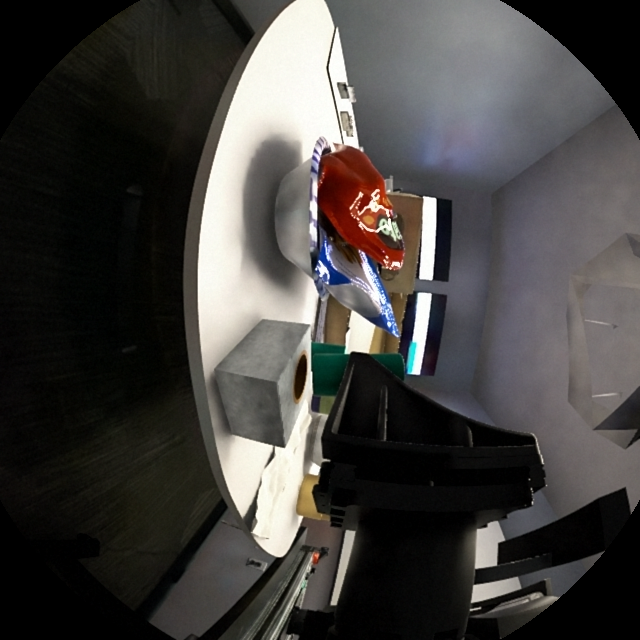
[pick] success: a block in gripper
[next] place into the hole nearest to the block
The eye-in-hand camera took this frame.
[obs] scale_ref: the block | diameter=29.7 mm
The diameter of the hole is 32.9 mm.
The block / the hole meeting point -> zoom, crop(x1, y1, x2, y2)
crop(270, 290, 440, 460)
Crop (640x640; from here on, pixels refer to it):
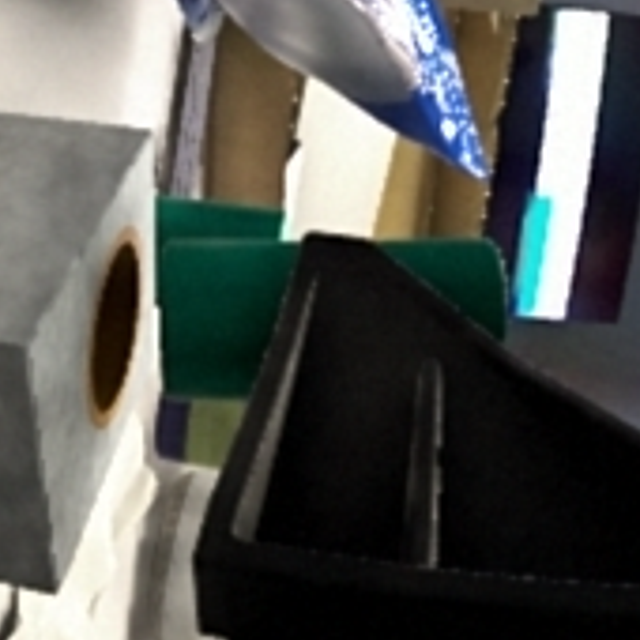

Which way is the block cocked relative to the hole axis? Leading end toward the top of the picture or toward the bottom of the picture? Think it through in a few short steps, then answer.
Leading end at (165, 320)
50 mm back along its center line: (437, 317)
If it were straight, that would be at (439, 354)
The difference has a component of 37.1 px toward the top of the picture
At about 5.5 px/mm, that's 37.1 / 5.5 = 6.7 mm
Its rear end leans asin(6.7 / 50) = 8° that way, so its leading end points toward the bottom of the picture
Answer: down

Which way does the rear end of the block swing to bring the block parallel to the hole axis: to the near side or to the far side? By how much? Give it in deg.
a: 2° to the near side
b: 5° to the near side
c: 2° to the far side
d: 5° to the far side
b

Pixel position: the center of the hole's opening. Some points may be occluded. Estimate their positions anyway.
(117, 327)

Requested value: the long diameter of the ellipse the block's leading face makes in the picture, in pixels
160

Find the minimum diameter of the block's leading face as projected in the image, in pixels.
15

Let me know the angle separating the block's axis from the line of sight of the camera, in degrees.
85

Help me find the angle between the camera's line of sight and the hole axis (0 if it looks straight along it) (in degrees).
77

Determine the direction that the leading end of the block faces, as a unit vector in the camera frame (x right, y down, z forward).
[-1.00, 0.01, 0.07]

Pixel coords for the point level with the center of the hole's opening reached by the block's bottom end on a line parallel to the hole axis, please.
(116, 312)
